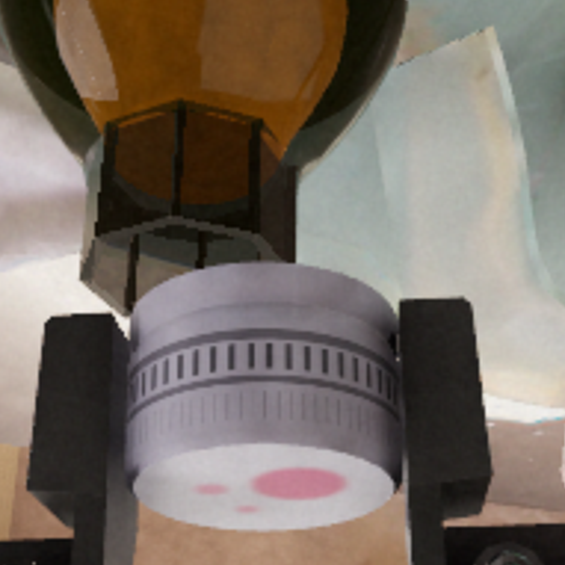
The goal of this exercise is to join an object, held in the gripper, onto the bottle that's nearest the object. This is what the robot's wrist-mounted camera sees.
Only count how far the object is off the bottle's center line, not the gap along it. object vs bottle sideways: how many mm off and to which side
8 mm, right
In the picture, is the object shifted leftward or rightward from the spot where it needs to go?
It's shifted rightward.
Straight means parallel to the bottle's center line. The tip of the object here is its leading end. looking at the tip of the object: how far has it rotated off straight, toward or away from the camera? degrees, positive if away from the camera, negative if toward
-2°
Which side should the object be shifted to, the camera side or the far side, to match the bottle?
The camera side, 2 mm.
